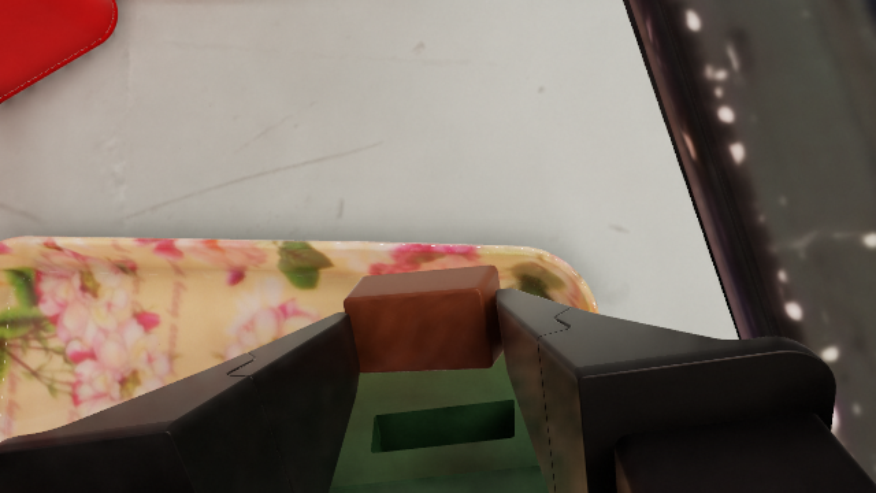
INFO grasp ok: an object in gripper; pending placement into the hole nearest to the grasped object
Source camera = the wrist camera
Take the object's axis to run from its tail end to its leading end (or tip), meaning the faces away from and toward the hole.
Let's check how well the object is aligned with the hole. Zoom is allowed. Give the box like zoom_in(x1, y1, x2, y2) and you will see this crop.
zoom_in(350, 213, 630, 493)
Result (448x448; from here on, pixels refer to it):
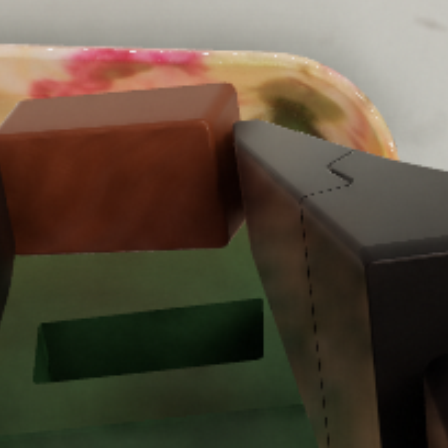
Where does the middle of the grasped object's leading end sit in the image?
(131, 240)
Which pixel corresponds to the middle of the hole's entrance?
(148, 339)
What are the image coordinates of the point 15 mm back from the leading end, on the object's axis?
(114, 145)
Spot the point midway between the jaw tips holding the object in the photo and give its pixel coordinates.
(135, 158)
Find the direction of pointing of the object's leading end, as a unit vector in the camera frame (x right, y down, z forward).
[0.16, 0.97, 0.21]
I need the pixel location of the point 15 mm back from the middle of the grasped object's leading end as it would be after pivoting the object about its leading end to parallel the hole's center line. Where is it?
(114, 148)
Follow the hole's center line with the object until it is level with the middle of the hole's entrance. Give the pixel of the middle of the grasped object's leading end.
(148, 341)
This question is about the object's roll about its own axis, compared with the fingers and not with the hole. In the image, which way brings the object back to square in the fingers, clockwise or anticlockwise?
anticlockwise
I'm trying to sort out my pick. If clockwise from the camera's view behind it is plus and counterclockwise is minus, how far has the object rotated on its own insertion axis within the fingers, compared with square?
13°
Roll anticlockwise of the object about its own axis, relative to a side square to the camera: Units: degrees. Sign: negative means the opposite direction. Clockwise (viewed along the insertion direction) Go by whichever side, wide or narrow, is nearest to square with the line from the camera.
-20
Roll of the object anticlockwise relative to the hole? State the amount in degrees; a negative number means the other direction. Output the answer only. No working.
-12
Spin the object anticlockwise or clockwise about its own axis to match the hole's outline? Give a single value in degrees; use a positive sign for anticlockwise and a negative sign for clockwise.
12
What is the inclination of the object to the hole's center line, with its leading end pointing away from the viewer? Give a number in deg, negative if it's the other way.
-5
